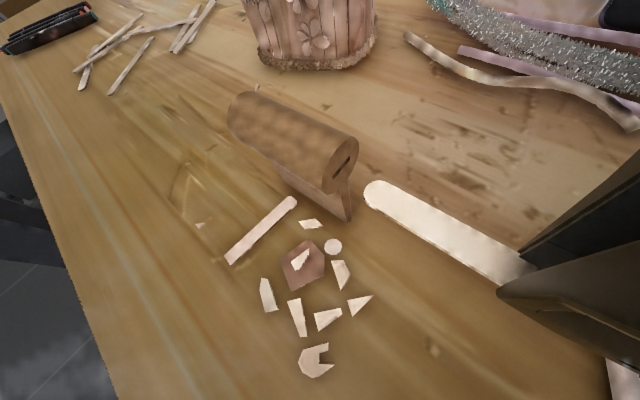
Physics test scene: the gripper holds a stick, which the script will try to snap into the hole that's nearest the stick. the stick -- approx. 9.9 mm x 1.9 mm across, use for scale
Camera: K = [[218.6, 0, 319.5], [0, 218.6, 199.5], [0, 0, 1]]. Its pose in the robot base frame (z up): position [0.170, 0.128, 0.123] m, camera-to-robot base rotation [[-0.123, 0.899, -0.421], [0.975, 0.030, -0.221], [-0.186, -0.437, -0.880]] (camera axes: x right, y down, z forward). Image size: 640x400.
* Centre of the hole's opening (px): [341, 167]
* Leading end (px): [366, 187]
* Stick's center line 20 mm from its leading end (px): [423, 220]
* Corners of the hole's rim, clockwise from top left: [349, 155], [350, 159], [333, 180], [332, 176]
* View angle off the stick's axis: 74 deg
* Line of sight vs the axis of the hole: 66 deg
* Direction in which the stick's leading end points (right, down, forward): [-0.76, -0.51, 0.41]
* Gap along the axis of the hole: 12.8 mm
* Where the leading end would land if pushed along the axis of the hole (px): [336, 170]
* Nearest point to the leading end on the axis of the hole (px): [371, 184]
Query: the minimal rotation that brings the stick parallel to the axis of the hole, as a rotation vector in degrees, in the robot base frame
[0, 0, 1]
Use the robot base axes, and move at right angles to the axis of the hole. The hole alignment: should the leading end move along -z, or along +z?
-z
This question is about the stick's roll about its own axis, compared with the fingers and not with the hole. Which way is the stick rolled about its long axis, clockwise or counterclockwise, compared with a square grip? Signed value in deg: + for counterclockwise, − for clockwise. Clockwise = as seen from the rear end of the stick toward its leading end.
1
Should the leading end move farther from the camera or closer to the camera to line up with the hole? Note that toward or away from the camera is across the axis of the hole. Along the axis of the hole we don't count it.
Farther
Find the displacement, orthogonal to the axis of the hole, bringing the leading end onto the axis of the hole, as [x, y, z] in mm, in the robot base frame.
[-2.5, 1.5, -2.1]
